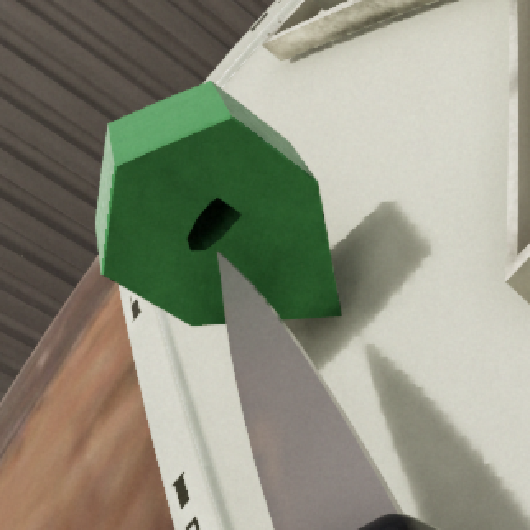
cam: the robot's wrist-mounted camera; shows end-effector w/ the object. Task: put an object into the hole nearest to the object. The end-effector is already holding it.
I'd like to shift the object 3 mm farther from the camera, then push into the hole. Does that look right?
Not yet. That move goes the wrong way. Shift the object 3 mm closer to the camera. Then slide it straight in.
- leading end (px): [219, 253]
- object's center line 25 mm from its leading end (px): [250, 334]
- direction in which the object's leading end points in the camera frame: [-0.34, -0.59, 0.73]
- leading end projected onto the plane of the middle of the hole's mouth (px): [215, 242]
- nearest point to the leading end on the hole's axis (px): [213, 238]
